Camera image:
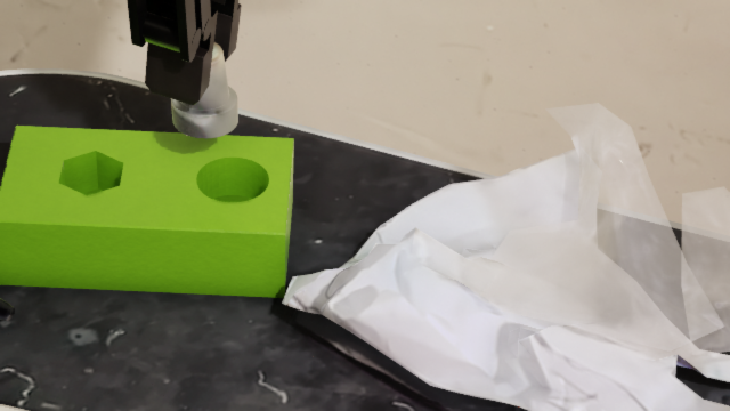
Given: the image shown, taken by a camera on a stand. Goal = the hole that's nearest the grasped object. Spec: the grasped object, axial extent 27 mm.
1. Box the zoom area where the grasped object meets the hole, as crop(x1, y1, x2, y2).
crop(90, 10, 340, 260)
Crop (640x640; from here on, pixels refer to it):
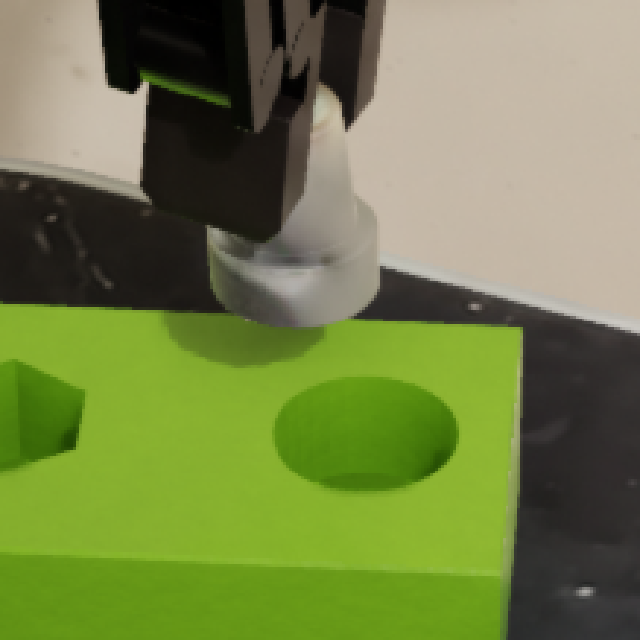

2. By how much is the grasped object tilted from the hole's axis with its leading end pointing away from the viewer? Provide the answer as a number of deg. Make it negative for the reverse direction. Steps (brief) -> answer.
If it were straight, the grasped object would be seen about 51° from end-on
It's seen about 56° from end-on
Its back end leans 56 - 51 = 5° away from the viewer, so its leading end points toward the viewer
Answer: -5

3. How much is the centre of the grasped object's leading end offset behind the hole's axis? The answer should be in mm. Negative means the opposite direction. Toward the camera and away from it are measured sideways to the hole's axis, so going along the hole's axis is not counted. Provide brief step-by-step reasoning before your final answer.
Leading end at (295, 283), hole at (365, 433)
Gap along the axis ≈ 20.8 mm
Pushed straight in, it lands at (297, 413)
Its miss has a component of 20.3 px away from the viewer
Scale that way ≈ 5.18 px/mm
Offset = 20.3 / 5.18 = 3.9 mm
Answer: 3.9
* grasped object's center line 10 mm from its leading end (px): (295, 215)
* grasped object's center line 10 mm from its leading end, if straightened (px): (294, 218)
